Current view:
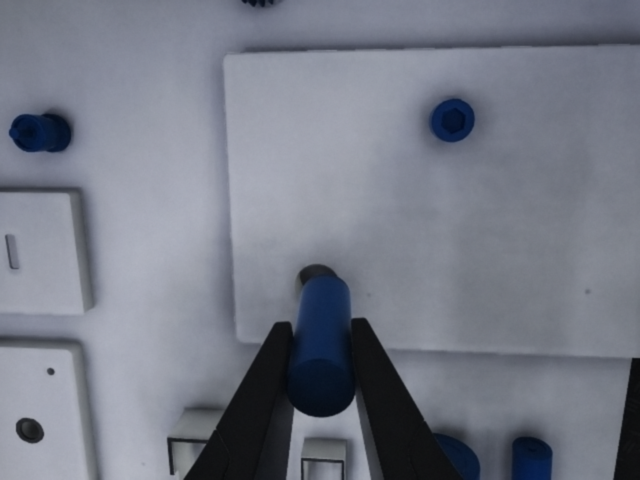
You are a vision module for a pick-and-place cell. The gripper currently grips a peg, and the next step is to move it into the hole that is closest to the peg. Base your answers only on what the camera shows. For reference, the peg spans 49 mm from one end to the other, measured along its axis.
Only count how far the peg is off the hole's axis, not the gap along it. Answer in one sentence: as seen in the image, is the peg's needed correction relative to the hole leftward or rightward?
Its needed correction is leftward.
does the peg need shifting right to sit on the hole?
no
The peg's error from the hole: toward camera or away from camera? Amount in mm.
Toward camera, 5.0 mm.
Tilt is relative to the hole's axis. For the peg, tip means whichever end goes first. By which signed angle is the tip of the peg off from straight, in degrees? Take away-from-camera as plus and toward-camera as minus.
-5°
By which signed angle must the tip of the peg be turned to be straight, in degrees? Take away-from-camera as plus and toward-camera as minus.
+5°
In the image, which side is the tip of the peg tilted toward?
Left
